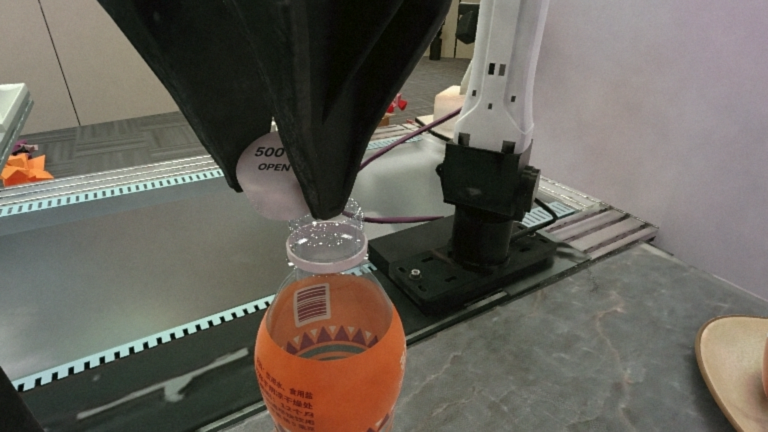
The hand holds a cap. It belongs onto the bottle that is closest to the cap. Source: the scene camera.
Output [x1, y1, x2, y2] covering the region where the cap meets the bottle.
[200, 70, 430, 300]
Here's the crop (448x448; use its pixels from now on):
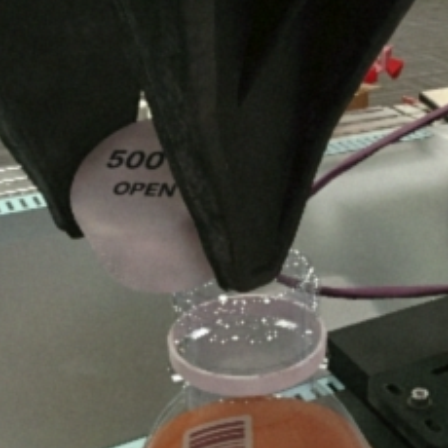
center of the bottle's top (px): (244, 270)
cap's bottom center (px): (179, 225)
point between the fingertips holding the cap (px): (134, 252)
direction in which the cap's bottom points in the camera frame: [0.15, 0.58, 0.80]
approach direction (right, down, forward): [-0.03, 0.88, 0.48]
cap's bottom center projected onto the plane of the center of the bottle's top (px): (182, 259)
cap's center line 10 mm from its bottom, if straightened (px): (174, 173)
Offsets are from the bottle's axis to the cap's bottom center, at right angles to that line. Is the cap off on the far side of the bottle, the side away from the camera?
Yes
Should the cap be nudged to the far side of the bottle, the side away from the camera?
No
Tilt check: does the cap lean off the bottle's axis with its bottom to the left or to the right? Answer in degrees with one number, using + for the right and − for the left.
14.4
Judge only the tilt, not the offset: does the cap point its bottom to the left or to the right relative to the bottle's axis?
right
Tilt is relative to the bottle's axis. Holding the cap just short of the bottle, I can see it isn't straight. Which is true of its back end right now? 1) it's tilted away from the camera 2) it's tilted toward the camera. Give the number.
2
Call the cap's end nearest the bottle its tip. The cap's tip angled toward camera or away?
away
